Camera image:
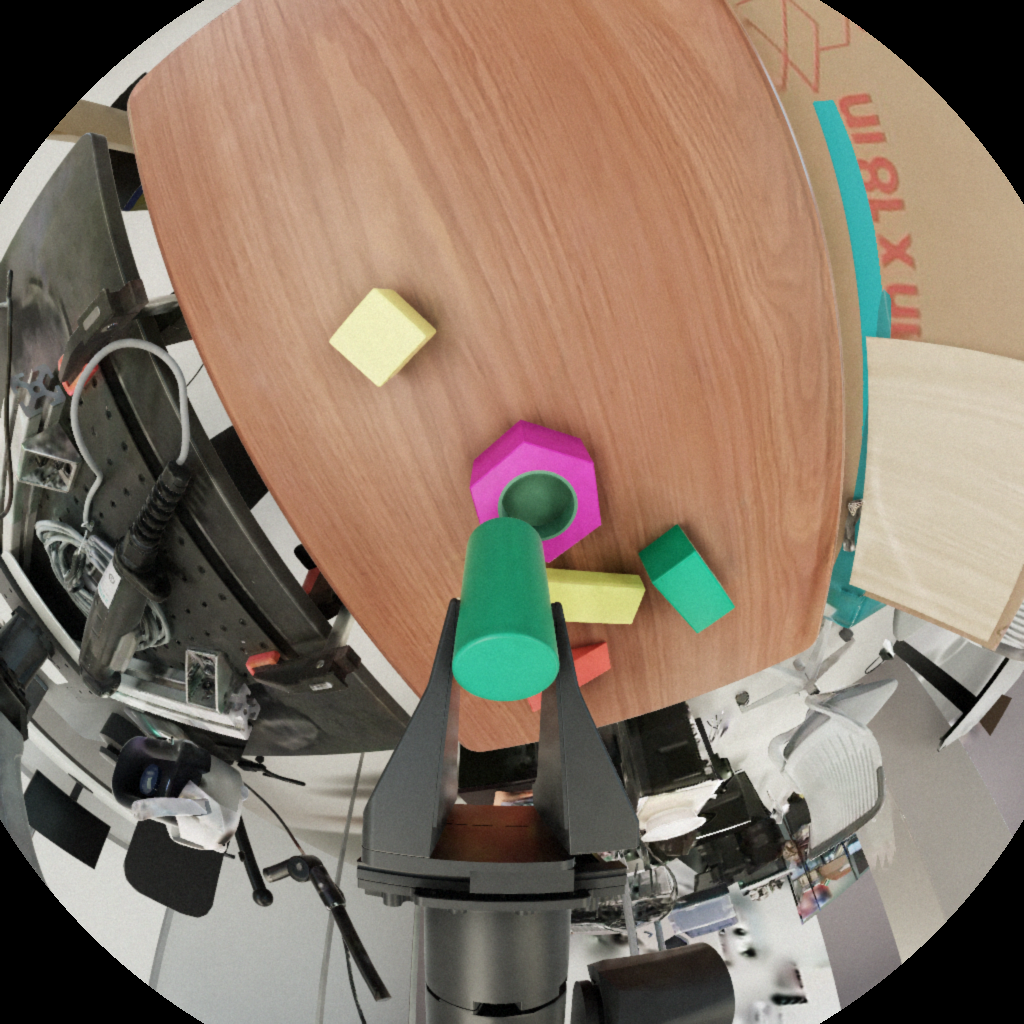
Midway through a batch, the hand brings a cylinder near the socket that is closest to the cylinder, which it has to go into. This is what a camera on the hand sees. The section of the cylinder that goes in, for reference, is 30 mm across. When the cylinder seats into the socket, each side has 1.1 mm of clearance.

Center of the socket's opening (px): [538, 507]
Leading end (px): [504, 549]
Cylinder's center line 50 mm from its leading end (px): [506, 642]
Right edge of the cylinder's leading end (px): [542, 545]
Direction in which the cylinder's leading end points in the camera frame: [-0.02, -0.47, 0.88]
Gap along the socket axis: 23.5 mm
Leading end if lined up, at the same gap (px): [542, 536]
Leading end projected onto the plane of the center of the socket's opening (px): [504, 519]
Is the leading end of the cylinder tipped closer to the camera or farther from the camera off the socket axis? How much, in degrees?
Farther, 1 degree
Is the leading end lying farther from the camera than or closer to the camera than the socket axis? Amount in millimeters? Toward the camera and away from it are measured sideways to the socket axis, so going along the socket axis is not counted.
Farther, 4.3 mm
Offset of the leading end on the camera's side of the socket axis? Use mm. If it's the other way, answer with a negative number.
-4.3
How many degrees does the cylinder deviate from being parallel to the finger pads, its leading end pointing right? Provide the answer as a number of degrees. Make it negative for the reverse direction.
-1
